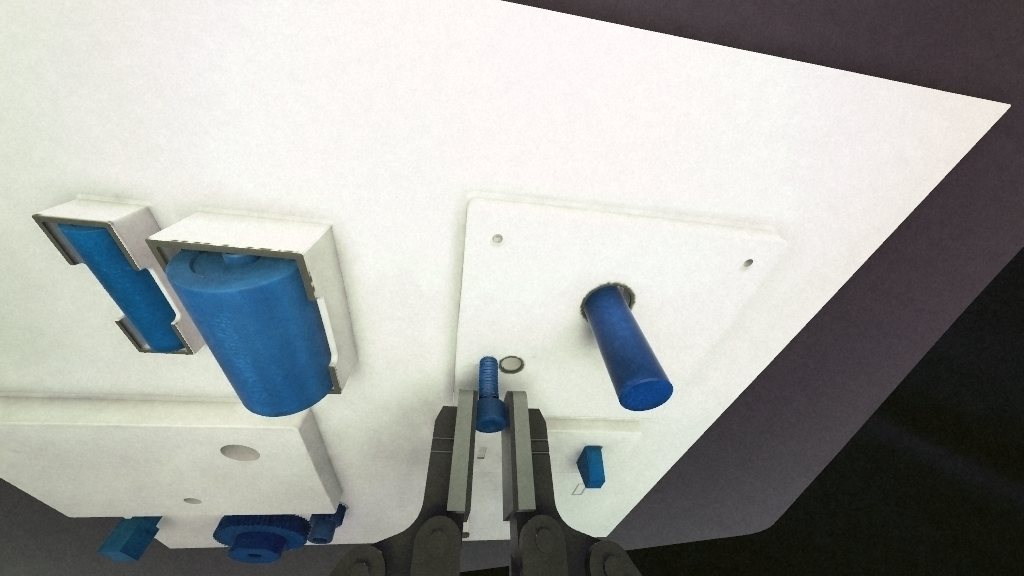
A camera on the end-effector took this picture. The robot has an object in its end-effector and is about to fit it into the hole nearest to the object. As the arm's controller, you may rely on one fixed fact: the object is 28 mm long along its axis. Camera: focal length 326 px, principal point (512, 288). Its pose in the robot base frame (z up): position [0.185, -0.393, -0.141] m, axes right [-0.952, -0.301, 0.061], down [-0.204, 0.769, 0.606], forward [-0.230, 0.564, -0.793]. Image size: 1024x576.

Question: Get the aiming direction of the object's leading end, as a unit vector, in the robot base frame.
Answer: [0.03, -0.06, -1.00]
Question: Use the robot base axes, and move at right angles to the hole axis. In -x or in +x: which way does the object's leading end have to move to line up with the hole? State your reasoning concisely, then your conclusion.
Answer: Move right ≈ 9.6 mm, along [-0.95, -0.31, 0.00]
Move away from the camera ≈ 3.7 mm, along [-0.31, 0.95, 0.00]
x: 9.6 × -0.95 + 3.7 × -0.31 = -10.3 mm
So: -x
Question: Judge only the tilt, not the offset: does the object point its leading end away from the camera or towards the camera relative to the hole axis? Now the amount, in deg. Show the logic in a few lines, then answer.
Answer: If it were straight, the object would be seen about 50° from end-on
It's seen about 54° from end-on
Its back end leans 54 - 50 = 4° away from the camera, so its leading end points towards the camera
So: Towards, 4 deg
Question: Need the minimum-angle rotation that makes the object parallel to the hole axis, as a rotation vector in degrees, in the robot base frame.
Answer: [3, 1, 0]
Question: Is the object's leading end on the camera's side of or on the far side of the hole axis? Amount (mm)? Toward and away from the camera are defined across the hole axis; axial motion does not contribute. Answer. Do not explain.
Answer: Camera's side, 3.7 mm
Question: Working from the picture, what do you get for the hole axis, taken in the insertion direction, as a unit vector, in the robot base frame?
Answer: [0.00, 0.00, -1.00]
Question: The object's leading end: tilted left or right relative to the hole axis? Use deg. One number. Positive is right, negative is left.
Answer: 0
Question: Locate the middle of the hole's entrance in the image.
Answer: (511, 365)
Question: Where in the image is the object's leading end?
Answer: (488, 362)
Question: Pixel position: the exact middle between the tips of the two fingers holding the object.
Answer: (490, 418)
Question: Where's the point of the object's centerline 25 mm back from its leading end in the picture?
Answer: (489, 417)
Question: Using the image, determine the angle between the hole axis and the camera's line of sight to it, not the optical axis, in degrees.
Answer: 51 deg
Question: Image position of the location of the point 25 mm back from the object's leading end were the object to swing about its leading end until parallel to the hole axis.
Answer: (489, 415)
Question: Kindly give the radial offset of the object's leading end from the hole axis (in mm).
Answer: 10.3 mm
